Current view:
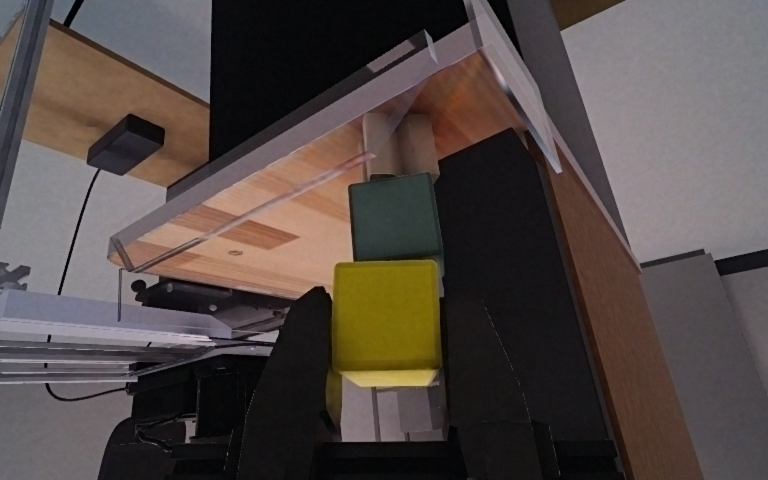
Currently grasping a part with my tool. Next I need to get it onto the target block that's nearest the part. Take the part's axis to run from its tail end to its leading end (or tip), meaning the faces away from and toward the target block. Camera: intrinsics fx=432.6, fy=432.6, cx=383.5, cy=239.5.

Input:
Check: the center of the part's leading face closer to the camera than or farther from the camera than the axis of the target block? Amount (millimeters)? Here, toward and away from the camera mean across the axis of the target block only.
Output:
2 mm closer
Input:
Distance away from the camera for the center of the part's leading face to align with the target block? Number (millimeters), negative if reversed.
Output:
+2
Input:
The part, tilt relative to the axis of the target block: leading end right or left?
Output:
right
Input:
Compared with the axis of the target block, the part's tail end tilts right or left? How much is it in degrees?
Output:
5.1° left
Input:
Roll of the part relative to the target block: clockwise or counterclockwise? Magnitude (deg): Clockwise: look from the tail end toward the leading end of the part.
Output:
5.2° clockwise
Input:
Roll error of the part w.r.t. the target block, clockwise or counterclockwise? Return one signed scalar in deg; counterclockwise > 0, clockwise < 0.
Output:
-5.2
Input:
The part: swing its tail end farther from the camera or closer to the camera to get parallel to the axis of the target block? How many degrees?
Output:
1.6° farther
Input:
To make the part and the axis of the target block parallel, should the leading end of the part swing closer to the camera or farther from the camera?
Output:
closer
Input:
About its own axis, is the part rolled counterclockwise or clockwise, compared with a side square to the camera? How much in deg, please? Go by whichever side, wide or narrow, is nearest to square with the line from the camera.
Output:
2.1° counterclockwise
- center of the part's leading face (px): (389, 289)
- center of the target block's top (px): (402, 272)
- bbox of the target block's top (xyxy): [352, 252, 445, 288]
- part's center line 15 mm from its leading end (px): (390, 334)
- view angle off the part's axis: 74.1°
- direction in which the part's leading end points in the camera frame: [-0.01, -0.92, 0.38]
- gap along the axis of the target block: 6 mm
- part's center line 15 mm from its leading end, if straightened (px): (394, 334)
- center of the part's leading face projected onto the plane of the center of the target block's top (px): (387, 271)
